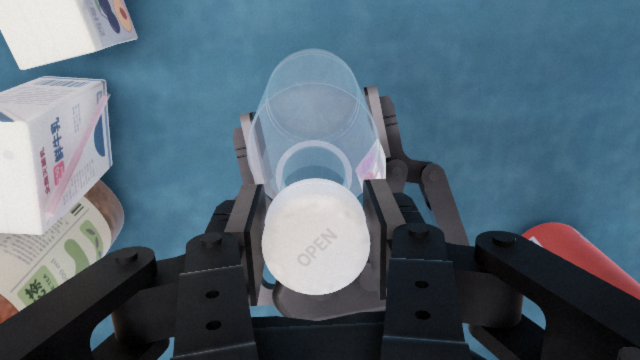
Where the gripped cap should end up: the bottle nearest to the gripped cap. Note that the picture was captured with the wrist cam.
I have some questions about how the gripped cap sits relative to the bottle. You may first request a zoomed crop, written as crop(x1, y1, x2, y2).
crop(200, 100, 440, 340)
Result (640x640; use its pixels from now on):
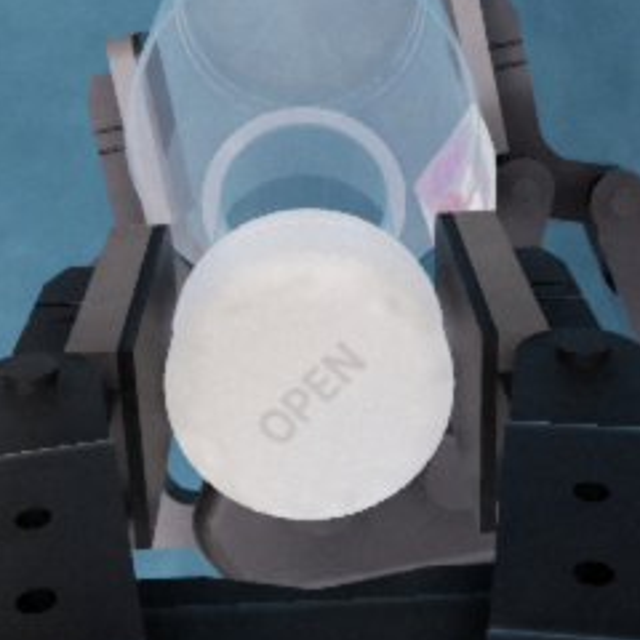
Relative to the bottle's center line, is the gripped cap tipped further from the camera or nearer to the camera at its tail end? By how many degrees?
7° nearer
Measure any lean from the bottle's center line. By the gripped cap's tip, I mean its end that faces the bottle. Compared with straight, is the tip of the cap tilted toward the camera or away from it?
The tip is tilted 7° away from the camera.
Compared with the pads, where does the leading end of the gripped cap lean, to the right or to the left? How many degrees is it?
0°
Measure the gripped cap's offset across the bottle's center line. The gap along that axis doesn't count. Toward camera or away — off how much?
2.8 mm away from the camera.
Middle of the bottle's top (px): (304, 208)
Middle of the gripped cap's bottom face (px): (308, 337)
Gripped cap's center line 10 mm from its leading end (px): (308, 369)
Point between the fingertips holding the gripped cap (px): (306, 311)
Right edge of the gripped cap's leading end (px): (442, 333)
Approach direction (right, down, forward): [-0.02, -0.39, 0.92]
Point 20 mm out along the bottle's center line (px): (306, 266)
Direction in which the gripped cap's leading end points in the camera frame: [-0.02, -0.28, 0.96]
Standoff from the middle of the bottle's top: 35.0 mm
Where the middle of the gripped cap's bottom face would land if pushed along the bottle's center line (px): (305, 225)
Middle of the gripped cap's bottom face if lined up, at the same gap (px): (307, 317)
